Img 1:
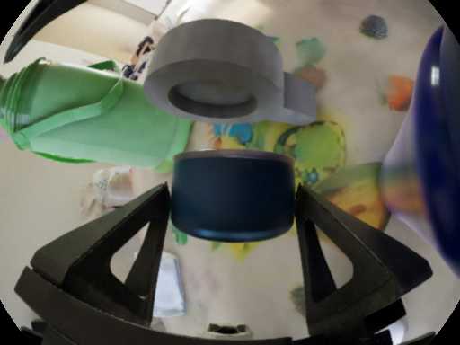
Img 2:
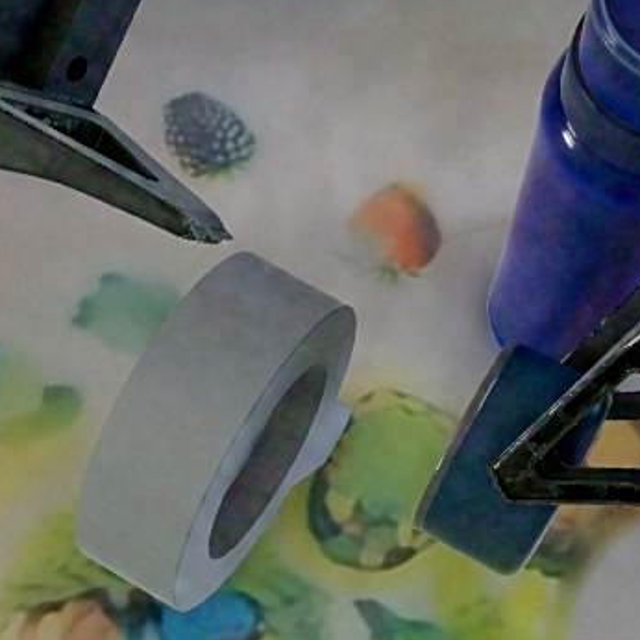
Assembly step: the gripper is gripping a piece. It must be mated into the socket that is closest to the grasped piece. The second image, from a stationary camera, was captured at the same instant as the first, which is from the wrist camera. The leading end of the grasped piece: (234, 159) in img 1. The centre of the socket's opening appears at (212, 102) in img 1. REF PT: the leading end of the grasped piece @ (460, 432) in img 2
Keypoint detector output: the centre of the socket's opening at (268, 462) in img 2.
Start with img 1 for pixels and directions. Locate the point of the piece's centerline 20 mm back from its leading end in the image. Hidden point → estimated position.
(233, 193)

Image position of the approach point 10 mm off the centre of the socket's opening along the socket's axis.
(210, 113)

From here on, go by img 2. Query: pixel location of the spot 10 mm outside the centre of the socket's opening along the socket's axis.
(293, 477)

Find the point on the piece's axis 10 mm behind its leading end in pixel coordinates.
(486, 446)

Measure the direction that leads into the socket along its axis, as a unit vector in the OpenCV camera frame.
[-0.85, -0.50, 0.14]

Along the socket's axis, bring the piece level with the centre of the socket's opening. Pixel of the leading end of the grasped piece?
(330, 359)

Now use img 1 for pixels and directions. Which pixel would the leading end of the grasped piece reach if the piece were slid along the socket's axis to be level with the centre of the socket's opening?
(241, 84)

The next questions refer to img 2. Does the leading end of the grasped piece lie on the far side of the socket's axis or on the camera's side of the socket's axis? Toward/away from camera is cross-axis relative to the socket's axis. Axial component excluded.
Far side

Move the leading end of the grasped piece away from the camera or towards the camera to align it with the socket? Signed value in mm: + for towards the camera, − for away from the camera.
6.5

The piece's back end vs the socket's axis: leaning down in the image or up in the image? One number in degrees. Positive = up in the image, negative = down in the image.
1.4

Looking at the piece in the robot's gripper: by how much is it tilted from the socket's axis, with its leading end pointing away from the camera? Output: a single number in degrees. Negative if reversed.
-3.1

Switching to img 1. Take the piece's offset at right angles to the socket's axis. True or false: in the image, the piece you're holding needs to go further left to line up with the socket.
True
